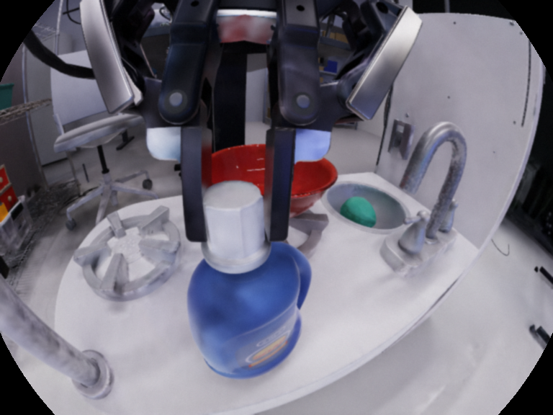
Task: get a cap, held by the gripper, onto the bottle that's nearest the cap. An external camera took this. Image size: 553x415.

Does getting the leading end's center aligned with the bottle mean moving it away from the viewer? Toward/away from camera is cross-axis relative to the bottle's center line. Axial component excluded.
No
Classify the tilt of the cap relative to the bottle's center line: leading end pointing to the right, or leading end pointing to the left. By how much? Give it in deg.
1° right
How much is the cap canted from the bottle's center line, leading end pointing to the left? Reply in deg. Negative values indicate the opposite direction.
-1
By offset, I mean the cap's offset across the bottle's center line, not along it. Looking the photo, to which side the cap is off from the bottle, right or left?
Left
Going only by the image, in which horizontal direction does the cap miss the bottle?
Leftward
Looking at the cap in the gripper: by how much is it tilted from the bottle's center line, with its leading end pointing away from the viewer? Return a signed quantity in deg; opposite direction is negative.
0
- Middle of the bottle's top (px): x=242, y=258
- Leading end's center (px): x=236, y=247
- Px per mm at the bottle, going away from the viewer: 1.9
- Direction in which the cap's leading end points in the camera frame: [-0.03, 0.84, 0.54]
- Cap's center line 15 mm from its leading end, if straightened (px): x=234, y=215
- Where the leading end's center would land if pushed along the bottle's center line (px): x=237, y=255
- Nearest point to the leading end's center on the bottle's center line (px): x=242, y=250
